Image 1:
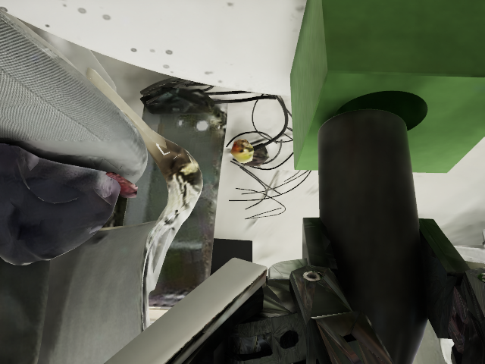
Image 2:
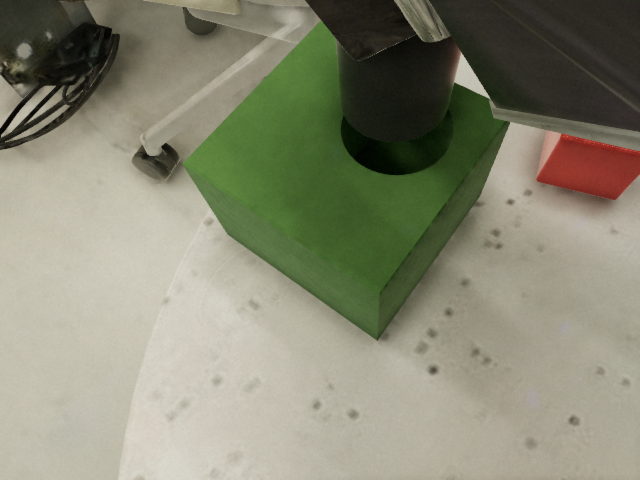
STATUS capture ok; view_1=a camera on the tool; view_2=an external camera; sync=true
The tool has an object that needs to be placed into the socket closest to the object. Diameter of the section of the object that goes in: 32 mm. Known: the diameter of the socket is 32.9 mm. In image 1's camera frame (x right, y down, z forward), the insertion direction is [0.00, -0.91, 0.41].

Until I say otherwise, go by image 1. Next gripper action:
Shift the object 6.9 mm right and 2.7 mm toward the camera. Then guide it straight in.
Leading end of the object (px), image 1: (361, 130)
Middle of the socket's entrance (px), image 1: (379, 117)
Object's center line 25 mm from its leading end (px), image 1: (365, 194)
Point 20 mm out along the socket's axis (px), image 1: (385, 167)
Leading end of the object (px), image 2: (393, 100)
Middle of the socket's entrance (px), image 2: (396, 127)
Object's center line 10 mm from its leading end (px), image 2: (395, 75)
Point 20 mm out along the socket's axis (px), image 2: (400, 78)
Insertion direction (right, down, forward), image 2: [0.10, 0.41, 0.91]
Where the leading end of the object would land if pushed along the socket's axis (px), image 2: (393, 107)
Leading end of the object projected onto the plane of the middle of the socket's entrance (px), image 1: (360, 123)

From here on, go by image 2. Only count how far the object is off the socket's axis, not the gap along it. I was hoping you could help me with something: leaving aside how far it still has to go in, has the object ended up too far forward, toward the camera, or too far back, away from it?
back

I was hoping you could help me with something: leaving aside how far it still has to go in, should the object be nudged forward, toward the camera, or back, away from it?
forward
